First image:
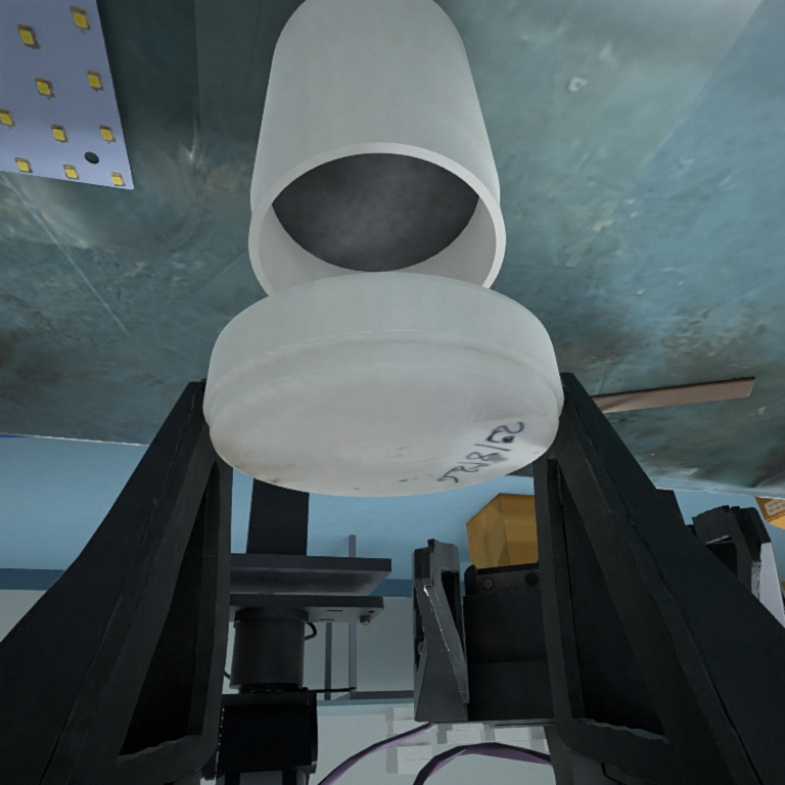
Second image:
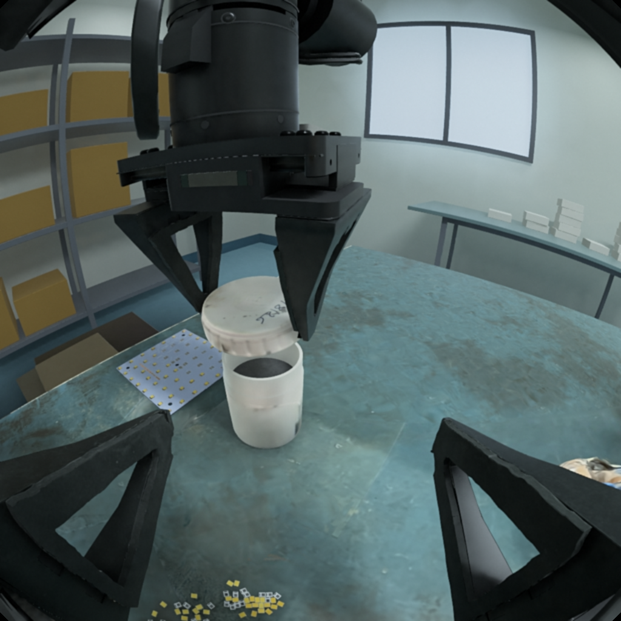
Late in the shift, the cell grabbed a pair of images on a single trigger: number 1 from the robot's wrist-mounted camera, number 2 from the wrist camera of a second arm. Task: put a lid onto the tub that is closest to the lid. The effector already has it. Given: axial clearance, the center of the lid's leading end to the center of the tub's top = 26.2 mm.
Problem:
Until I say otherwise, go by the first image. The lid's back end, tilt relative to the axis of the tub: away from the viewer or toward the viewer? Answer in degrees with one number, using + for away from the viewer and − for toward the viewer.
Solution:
7
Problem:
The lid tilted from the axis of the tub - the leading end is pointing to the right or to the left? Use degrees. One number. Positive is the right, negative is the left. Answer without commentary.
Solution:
1
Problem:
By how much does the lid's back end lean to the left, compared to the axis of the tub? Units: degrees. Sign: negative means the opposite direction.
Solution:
1
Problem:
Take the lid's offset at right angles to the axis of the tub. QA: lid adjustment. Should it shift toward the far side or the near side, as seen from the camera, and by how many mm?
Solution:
Near side, 4.6 mm
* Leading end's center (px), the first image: (383,374)
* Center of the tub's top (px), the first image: (378,260)
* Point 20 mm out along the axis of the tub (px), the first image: (381,334)
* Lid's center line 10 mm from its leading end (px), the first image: (384,423)
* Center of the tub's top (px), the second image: (261,353)
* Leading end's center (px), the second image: (256,322)
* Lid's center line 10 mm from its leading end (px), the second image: (254,308)
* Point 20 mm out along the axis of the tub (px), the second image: (260,327)
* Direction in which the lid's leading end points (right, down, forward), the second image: [0.01, 0.83, 0.56]
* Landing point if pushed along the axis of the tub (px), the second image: (258,357)
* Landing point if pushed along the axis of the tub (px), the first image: (379,276)
